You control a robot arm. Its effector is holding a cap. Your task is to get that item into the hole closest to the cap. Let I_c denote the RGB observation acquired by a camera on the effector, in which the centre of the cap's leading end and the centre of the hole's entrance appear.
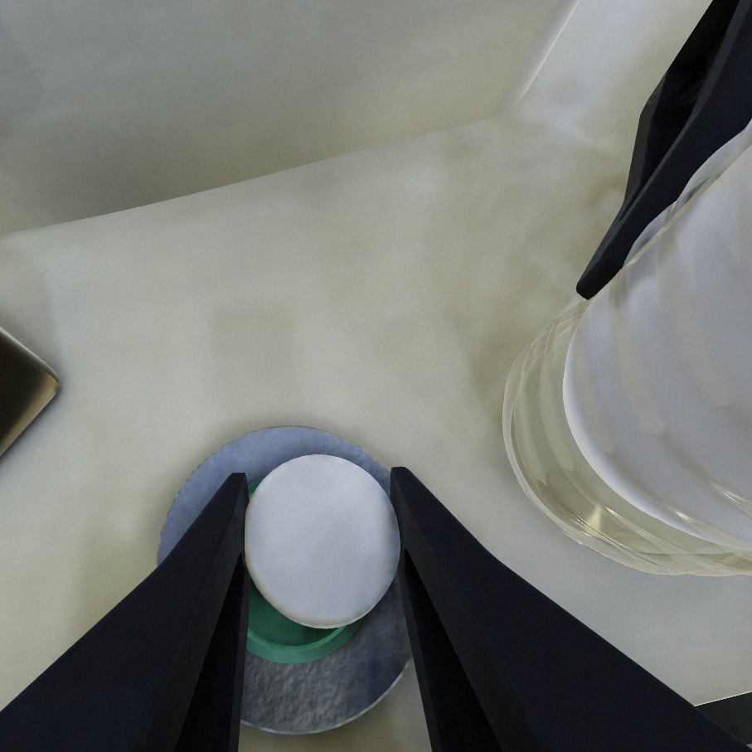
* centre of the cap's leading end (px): (321, 544)
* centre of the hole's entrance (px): (289, 561)
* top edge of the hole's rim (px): (288, 482)
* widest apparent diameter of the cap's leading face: 158 px
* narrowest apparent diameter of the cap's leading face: 143 px
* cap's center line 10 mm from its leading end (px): (320, 536)
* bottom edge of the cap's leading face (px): (324, 628)
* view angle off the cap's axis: 8°
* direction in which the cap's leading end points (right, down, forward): [0.09, 0.54, 0.84]
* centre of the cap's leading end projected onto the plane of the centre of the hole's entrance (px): (321, 544)
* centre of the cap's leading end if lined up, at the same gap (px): (288, 561)
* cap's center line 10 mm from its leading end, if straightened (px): (320, 542)
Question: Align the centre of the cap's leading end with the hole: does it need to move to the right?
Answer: no
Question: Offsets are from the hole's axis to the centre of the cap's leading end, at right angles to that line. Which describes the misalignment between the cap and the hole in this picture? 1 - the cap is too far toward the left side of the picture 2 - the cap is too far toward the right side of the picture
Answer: 2
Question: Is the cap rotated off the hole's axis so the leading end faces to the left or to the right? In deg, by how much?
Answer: 0°
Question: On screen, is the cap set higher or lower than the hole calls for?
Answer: higher
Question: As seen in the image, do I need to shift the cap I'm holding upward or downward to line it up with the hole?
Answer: downward
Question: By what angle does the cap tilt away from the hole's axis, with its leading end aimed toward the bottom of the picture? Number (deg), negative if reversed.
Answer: 6
